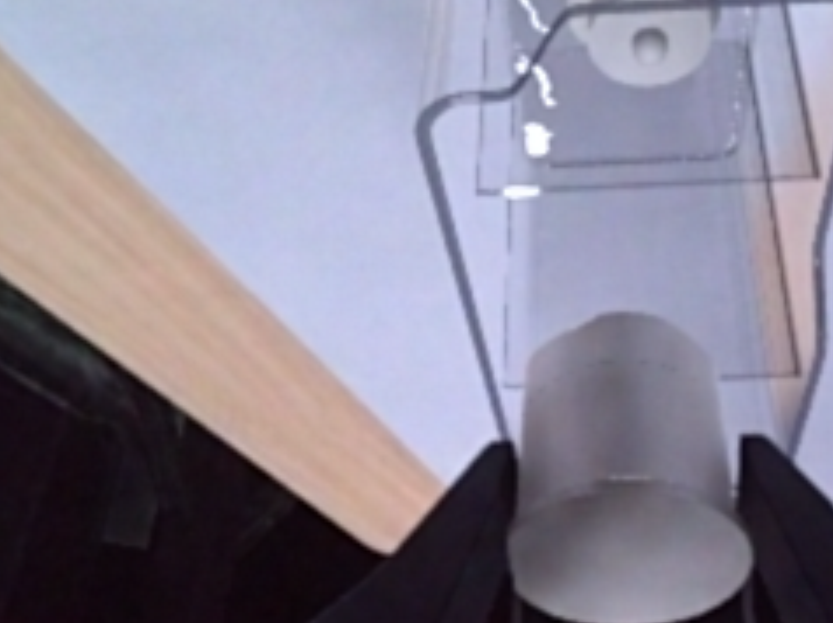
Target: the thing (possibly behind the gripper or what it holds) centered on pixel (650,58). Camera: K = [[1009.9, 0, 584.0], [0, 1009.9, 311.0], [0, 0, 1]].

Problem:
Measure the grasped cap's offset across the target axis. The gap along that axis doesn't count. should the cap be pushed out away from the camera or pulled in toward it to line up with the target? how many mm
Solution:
pulled in toward the camera, 1.4 mm
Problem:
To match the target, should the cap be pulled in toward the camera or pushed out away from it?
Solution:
Pulled in
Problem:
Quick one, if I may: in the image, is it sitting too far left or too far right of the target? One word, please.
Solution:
left
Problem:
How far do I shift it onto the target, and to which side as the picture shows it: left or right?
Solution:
6.5 mm to the right
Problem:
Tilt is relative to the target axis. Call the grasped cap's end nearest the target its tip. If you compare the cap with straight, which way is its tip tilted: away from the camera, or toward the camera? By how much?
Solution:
Away from the camera, 13.1 degrees
